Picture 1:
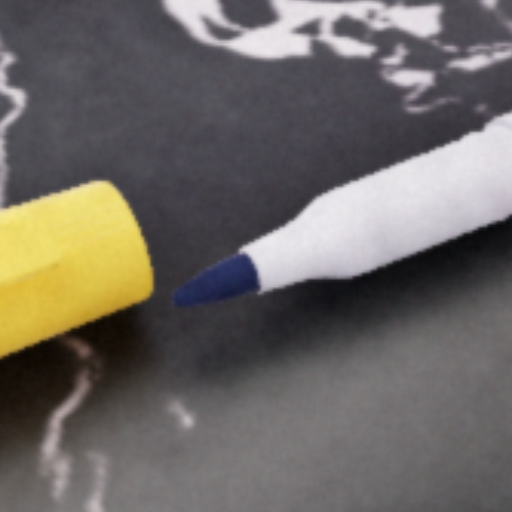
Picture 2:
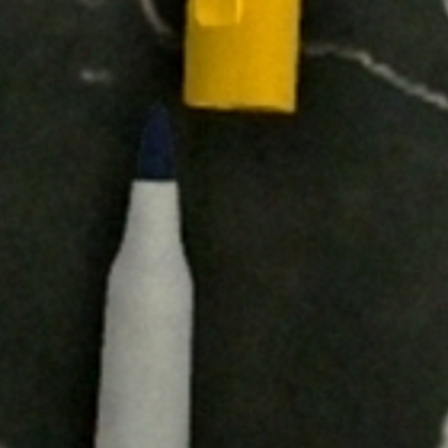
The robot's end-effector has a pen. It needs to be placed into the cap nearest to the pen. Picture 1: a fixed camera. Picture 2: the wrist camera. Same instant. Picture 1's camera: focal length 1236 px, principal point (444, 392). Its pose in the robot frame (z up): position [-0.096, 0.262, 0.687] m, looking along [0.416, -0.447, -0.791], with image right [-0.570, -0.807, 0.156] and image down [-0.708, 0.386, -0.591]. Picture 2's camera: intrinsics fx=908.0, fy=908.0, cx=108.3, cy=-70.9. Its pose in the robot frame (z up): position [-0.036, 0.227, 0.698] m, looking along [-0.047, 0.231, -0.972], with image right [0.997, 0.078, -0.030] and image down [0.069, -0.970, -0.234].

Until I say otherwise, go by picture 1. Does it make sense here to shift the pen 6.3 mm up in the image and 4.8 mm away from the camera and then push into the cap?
Yes. It's already straight, so go ahead.
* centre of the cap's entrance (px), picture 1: (124, 239)
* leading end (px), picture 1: (172, 301)
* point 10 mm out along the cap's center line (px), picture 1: (226, 203)
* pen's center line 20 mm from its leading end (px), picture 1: (367, 224)
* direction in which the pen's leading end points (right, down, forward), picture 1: [-0.80, 0.39, -0.46]
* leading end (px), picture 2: (159, 105)
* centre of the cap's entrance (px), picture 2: (238, 106)
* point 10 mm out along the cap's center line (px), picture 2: (233, 210)
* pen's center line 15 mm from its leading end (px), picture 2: (151, 261)
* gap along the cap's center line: 0.4 mm
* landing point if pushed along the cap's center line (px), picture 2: (159, 100)
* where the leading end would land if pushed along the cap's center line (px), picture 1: (167, 303)
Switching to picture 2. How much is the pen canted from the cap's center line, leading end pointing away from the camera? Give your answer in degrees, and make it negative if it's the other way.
0
